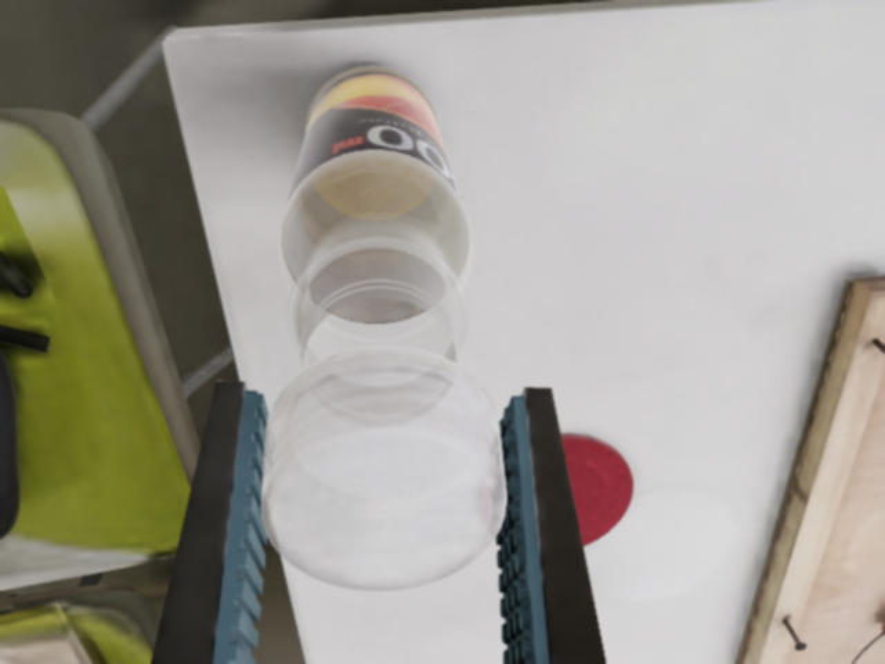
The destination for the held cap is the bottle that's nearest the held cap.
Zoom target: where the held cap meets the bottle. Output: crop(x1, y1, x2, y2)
crop(110, 220, 540, 650)
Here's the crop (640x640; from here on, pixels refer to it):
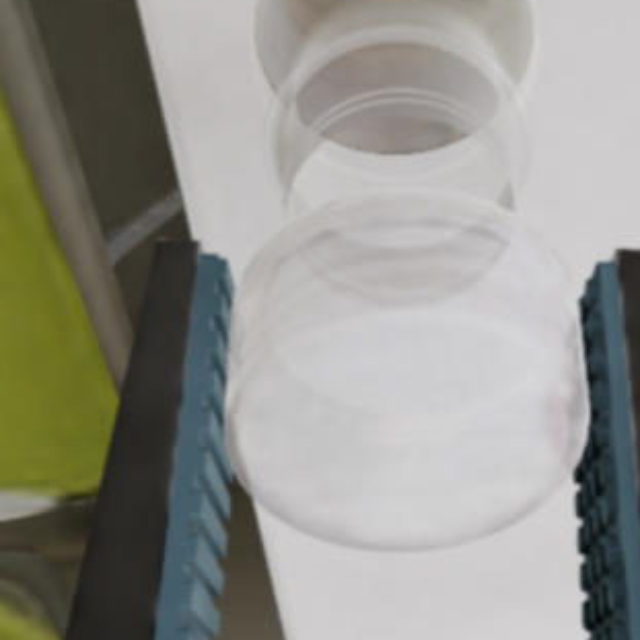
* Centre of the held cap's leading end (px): (406, 317)
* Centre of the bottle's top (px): (401, 205)
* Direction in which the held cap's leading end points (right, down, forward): [-0.09, -0.58, 0.81]
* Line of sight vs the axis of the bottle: 32 deg
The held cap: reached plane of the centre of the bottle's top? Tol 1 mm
No
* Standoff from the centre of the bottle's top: 25 mm
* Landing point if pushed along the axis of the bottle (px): (404, 209)
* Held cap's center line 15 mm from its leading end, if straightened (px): (407, 401)
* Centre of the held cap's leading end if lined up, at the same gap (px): (403, 314)
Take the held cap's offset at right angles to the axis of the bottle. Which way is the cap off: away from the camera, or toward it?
away
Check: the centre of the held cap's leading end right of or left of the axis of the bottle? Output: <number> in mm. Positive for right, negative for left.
0
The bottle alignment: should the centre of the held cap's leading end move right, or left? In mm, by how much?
0 mm
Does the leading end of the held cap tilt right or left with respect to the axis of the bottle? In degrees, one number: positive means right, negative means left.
0
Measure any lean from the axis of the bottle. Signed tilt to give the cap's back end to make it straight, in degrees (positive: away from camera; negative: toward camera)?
-5°
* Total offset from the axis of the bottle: 1 mm
